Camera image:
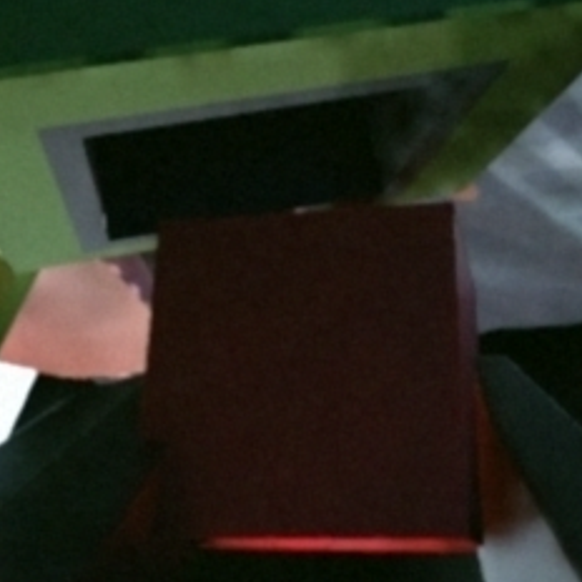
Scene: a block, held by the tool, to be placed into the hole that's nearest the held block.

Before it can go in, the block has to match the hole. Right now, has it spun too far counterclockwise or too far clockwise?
counterclockwise
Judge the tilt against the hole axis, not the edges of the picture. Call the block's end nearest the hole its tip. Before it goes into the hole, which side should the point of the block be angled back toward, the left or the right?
It should be angled back toward the left.
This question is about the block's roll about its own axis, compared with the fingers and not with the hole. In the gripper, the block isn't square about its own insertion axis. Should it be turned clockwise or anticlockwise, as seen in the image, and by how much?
clockwise, 11.3°
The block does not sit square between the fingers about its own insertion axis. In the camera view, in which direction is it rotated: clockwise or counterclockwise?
Counterclockwise
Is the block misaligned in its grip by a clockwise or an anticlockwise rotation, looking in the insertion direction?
Anticlockwise
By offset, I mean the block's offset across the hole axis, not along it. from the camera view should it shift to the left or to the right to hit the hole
to the left
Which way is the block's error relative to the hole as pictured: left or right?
Right
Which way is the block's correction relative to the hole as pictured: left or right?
Left
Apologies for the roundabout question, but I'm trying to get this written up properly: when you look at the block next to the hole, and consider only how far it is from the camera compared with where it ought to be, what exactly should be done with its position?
Move it closer to the camera
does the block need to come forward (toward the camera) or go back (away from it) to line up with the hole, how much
forward, 14.9 mm
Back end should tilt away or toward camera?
away
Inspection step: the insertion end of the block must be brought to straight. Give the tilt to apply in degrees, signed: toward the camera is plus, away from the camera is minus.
8.0°
